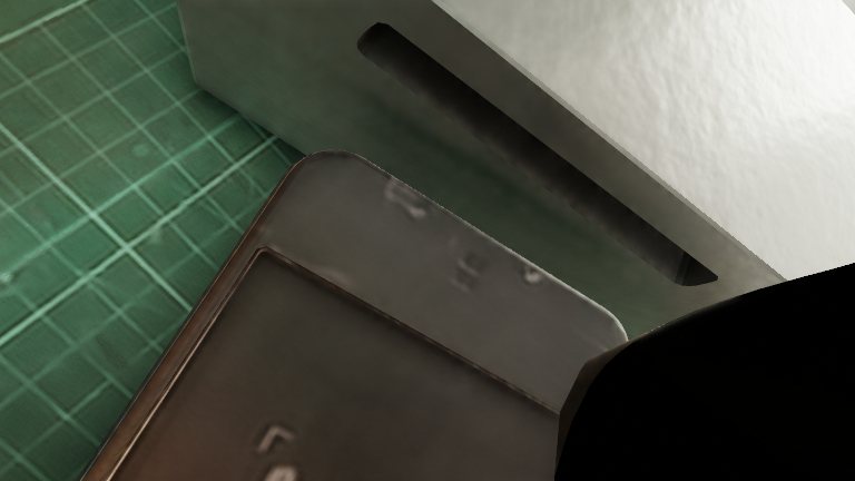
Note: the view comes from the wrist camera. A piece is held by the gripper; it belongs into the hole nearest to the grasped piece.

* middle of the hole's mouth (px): (553, 174)
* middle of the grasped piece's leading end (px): (488, 234)
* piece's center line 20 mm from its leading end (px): (438, 337)
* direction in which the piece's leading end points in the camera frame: [0.45, -0.84, 0.30]
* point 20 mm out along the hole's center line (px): (503, 283)
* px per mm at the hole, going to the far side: 3.4
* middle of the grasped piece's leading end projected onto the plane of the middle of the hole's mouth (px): (510, 189)
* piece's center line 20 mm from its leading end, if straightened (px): (438, 337)
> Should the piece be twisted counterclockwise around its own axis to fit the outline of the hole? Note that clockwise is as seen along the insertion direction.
no
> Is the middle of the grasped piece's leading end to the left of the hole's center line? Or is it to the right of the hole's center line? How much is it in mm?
5.5 mm left
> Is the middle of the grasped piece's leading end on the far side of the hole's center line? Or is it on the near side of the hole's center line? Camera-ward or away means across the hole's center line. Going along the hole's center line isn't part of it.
far side
